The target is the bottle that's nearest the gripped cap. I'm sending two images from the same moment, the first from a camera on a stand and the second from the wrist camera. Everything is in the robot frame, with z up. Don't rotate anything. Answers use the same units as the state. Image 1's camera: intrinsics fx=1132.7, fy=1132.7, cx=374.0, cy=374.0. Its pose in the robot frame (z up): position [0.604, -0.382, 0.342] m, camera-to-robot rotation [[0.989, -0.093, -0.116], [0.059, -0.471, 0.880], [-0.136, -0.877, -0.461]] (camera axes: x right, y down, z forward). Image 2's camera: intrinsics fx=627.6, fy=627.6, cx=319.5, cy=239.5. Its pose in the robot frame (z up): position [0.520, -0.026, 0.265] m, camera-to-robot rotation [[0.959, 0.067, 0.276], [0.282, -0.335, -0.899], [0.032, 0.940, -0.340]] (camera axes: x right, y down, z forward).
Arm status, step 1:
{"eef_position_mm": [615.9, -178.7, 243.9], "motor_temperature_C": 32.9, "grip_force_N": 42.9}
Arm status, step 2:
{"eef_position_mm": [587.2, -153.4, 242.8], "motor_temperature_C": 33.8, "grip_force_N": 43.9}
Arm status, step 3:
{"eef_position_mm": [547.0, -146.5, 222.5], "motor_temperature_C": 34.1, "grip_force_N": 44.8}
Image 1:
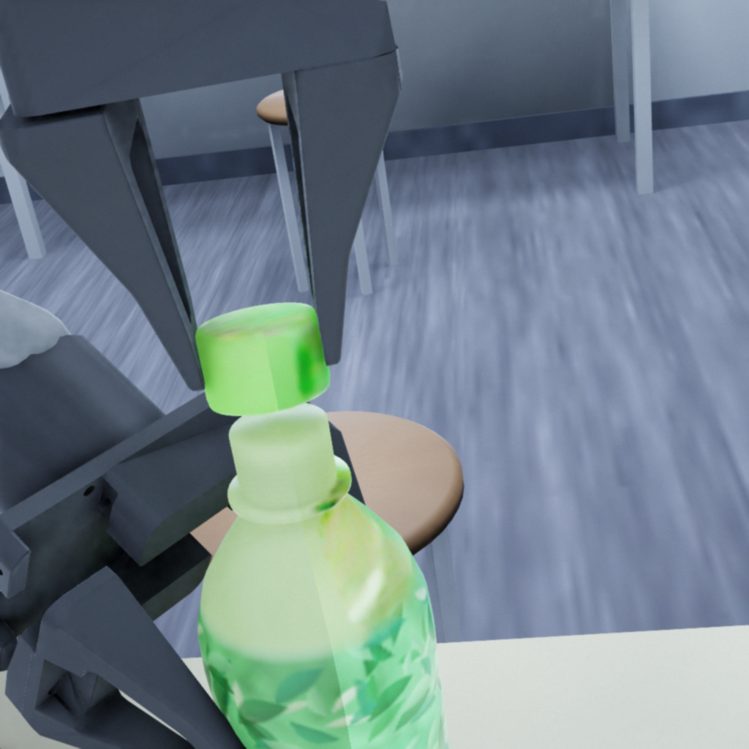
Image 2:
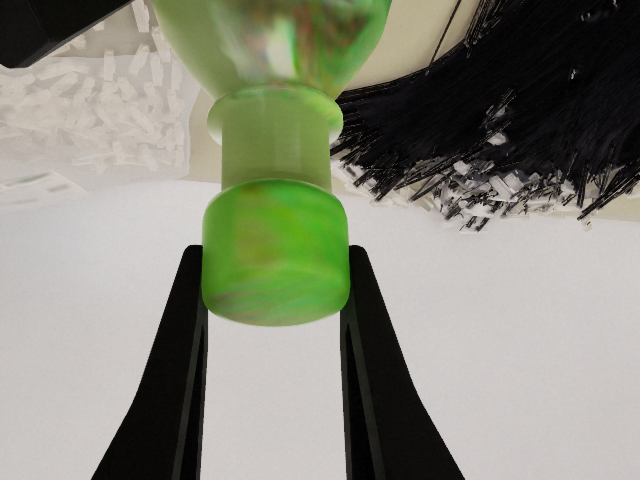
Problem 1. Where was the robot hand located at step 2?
[587.2, -153.4, 242.8]

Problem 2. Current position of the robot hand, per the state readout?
[547.0, -146.5, 222.5]
